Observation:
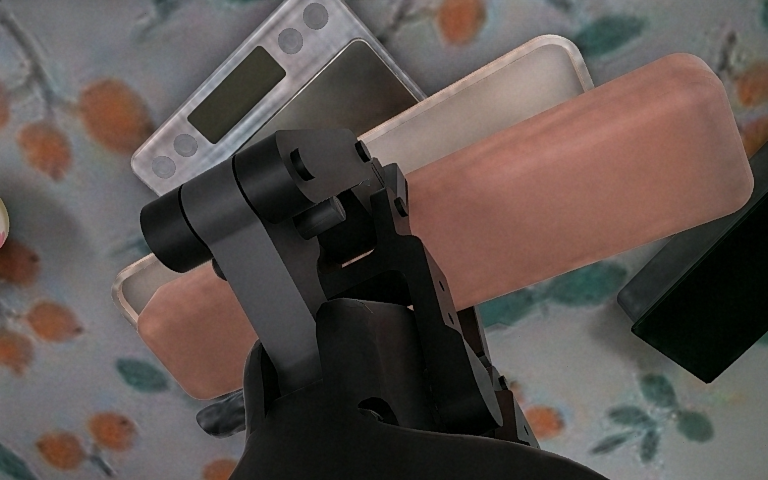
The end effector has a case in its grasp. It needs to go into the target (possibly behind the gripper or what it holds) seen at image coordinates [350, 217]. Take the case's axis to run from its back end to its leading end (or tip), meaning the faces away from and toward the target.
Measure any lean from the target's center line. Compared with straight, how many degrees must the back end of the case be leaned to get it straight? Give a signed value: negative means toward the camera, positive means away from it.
-5°

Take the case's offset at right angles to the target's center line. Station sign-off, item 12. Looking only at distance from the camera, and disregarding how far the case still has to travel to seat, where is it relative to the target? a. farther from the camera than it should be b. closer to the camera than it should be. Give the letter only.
b

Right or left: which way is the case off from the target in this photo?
It's off to the right.

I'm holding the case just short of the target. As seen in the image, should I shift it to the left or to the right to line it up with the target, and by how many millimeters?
To the left, 19.2 mm

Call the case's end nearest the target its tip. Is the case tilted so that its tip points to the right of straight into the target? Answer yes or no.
yes

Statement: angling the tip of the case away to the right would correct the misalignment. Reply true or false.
false
